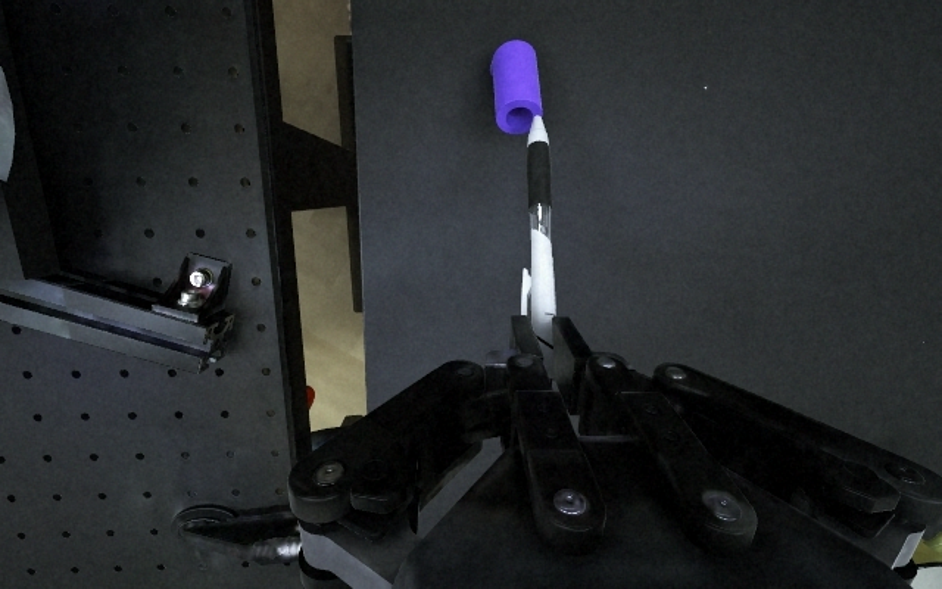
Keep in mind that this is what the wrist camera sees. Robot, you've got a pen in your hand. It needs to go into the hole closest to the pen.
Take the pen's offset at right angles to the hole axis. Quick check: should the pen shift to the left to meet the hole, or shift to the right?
It should shift to the left.

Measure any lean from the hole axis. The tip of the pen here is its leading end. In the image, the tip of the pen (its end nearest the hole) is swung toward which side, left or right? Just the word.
right

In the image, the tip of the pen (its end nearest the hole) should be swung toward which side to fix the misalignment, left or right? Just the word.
left
